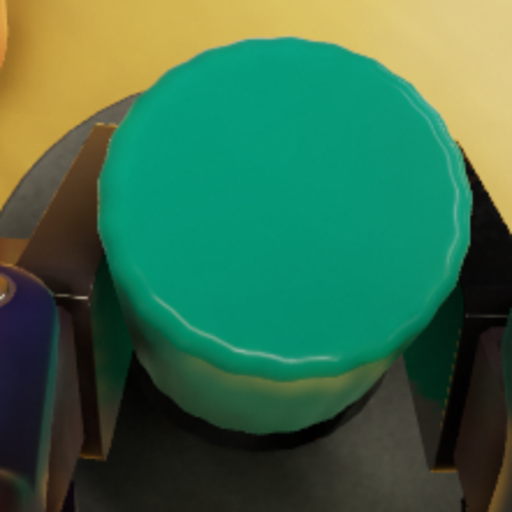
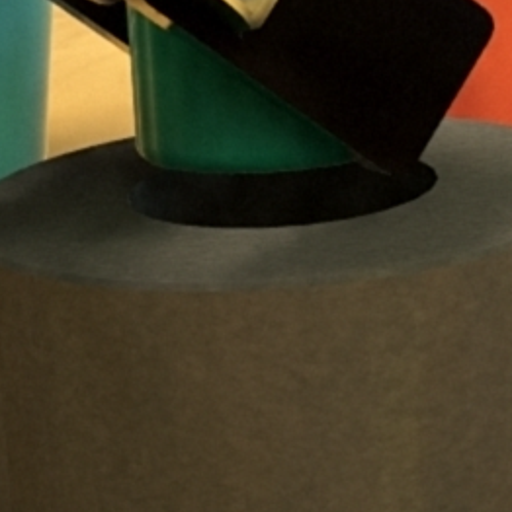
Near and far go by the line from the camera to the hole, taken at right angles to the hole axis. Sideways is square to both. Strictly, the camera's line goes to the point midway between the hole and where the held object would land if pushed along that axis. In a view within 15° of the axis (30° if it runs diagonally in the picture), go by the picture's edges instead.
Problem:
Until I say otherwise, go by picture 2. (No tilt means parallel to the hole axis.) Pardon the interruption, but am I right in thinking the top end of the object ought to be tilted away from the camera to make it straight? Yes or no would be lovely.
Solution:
No
